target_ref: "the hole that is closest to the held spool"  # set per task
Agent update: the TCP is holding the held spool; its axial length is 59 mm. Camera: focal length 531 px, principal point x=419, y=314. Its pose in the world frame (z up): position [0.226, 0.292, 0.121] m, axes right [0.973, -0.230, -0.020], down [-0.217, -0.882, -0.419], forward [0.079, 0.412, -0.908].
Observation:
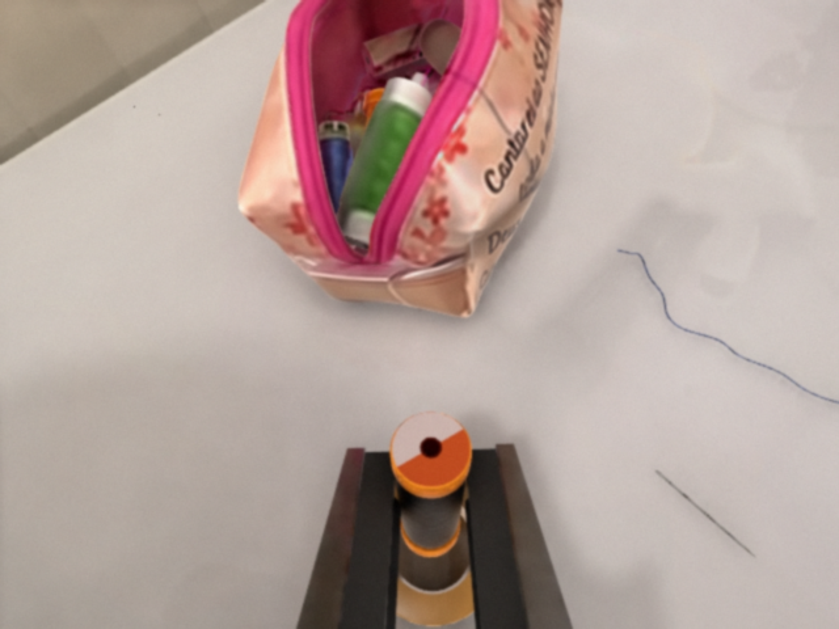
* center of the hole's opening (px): x=430, y=541
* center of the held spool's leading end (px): x=430, y=526
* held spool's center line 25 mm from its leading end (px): x=430, y=498
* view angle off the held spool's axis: 15.5°
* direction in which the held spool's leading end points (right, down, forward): [0.01, 0.60, 0.80]
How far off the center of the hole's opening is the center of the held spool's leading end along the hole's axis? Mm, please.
Can't tell exactly from nearly end-on: probably 0 to 8 mm. A side view would settle it.
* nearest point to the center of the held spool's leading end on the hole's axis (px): x=430, y=540
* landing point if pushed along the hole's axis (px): x=430, y=526
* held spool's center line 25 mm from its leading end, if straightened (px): x=430, y=520
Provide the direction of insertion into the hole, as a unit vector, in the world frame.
[0.00, 0.00, -1.00]
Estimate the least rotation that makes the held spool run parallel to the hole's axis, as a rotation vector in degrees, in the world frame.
[12, -3, 0]
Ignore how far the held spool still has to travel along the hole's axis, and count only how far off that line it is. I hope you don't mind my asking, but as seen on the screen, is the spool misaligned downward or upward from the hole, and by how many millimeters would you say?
Upward, 4.0 mm
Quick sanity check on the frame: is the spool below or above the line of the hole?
Above
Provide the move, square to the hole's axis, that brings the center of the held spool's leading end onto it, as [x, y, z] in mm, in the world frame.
[-0.9, -4.0, 0.0]
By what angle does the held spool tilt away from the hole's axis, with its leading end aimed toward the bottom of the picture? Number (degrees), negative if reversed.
12.4
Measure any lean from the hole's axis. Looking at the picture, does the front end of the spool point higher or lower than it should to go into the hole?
lower
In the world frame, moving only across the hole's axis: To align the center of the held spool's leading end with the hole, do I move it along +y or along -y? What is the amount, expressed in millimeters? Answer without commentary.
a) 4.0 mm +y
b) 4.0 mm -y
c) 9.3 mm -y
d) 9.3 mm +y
b
